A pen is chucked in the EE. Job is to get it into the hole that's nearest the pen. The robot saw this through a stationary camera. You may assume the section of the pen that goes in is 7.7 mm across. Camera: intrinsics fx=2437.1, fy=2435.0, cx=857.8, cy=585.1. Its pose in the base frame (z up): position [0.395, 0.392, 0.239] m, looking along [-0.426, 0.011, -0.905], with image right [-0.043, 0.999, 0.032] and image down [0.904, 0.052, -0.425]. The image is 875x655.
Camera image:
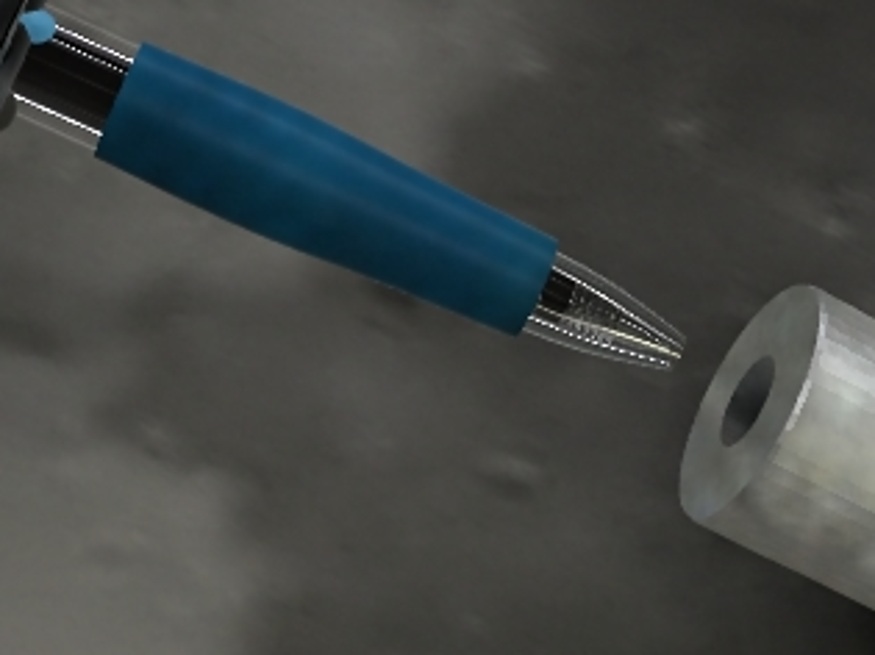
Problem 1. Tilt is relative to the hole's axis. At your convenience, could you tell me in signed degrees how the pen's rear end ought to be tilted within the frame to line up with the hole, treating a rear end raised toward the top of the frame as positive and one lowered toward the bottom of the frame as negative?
+3°

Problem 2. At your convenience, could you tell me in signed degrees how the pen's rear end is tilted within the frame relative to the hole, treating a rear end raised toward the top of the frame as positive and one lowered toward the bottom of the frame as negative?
-3°

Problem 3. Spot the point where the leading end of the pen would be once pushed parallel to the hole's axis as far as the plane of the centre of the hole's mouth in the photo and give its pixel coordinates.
(759, 395)

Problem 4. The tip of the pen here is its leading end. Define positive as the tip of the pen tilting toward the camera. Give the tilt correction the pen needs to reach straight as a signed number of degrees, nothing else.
-6

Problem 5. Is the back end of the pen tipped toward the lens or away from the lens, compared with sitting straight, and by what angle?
Away from the lens, 6°

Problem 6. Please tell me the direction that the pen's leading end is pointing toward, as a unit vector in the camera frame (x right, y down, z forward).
[0.88, 0.38, 0.30]

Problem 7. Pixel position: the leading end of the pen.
(677, 353)

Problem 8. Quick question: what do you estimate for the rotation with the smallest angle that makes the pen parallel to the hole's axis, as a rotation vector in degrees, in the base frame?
[-6, 2, 1]

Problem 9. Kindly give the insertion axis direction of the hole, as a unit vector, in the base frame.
[0.16, 0.85, -0.51]

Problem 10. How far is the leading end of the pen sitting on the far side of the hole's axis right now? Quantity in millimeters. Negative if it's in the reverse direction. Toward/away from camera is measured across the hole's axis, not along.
-2.3

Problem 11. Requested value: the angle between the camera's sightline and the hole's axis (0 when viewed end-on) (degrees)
71°

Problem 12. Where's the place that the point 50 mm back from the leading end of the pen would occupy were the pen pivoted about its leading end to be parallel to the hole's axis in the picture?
(178, 95)

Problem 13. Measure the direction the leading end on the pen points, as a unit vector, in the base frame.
[0.18, 0.90, -0.40]

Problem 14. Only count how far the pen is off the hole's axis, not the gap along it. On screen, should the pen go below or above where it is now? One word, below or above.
below

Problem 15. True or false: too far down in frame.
False

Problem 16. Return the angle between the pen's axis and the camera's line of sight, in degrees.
79°

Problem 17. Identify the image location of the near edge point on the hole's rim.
(762, 408)

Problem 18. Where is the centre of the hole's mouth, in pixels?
(747, 401)

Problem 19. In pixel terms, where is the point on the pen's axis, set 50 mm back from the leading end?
(165, 120)
